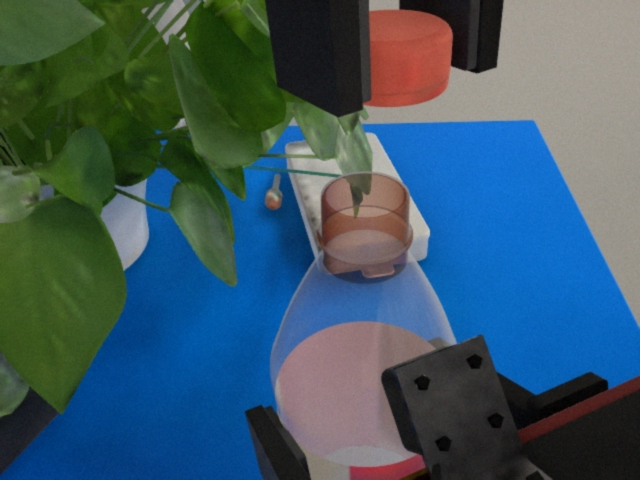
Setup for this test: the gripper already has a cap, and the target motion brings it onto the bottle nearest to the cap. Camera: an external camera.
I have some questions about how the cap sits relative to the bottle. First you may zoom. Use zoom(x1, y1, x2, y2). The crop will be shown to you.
zoom(180, 0, 500, 320)
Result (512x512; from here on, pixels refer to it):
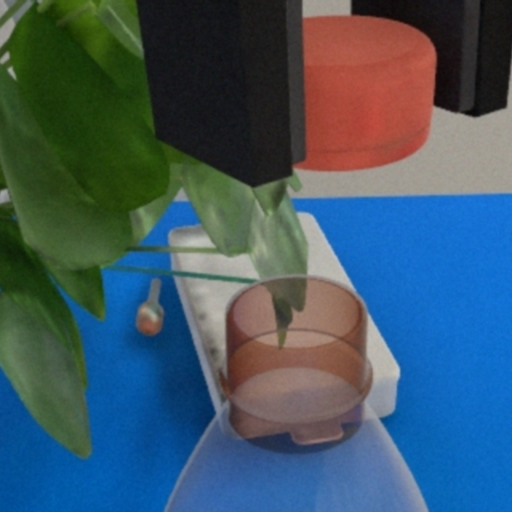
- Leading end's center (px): (334, 134)
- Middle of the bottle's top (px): (296, 311)
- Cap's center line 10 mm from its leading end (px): (335, 72)
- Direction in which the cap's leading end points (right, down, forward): [0.05, 0.82, 0.57]
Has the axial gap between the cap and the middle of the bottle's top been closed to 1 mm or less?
No
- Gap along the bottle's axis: 33.1 mm
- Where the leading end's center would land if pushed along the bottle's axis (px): (328, 309)
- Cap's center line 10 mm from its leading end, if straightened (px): (336, 73)
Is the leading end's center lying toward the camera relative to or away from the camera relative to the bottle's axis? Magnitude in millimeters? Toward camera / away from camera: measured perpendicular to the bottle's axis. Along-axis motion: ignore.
0.7 mm away
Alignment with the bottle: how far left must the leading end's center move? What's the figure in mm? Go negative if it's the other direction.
5.8
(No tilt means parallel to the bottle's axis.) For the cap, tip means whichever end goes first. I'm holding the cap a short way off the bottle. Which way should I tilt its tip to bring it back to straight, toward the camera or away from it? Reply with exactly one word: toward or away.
away
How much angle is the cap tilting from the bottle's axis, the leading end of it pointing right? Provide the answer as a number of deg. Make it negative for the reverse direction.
1
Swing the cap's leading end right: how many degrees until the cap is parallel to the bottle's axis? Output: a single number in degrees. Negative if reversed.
-1
